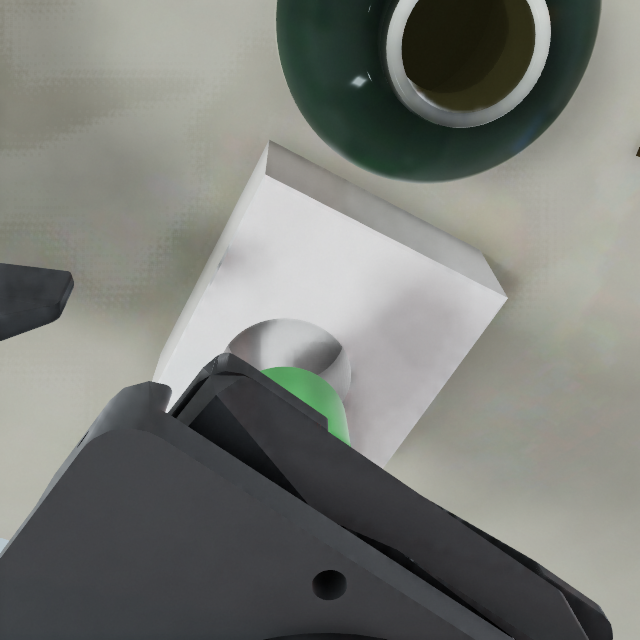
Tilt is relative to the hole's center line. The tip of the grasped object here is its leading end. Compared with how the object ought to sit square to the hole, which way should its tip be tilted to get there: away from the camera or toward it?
Toward it
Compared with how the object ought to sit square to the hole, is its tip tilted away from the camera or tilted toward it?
Away from the camera
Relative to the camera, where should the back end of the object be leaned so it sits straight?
Away from the camera
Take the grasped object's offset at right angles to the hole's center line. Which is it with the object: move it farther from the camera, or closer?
Move it closer to the camera, 9.6 mm.
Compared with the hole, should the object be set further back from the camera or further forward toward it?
Further forward
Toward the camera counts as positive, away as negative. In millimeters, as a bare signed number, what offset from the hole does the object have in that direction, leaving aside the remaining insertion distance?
-9.6
